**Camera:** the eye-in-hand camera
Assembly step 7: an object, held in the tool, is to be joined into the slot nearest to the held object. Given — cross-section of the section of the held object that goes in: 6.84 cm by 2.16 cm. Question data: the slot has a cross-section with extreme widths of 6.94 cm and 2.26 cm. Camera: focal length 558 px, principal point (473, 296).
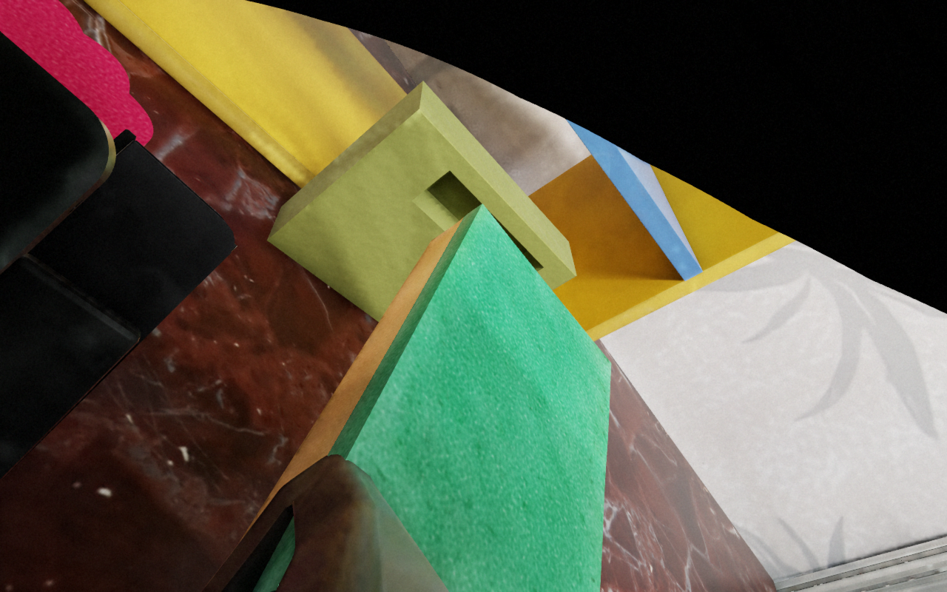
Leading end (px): (524, 302)
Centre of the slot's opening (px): (481, 235)
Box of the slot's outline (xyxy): [411, 170, 544, 289]
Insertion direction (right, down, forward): [-0.02, -0.67, 0.74]
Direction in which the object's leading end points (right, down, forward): [0.23, -0.55, 0.80]
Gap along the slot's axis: 80 mm
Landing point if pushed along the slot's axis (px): (508, 174)
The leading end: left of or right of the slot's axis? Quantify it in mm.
14 mm right
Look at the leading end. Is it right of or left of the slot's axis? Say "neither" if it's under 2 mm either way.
Right
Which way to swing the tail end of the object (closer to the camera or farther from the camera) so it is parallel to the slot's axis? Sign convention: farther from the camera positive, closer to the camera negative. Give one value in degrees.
9
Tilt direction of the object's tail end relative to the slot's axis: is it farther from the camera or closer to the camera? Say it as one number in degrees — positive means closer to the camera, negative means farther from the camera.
9
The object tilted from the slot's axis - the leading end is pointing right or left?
Right
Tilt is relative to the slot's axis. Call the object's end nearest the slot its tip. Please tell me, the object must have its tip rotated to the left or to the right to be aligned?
To the left.
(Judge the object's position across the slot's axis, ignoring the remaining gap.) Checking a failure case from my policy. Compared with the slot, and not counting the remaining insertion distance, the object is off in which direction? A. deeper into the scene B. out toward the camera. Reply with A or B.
B
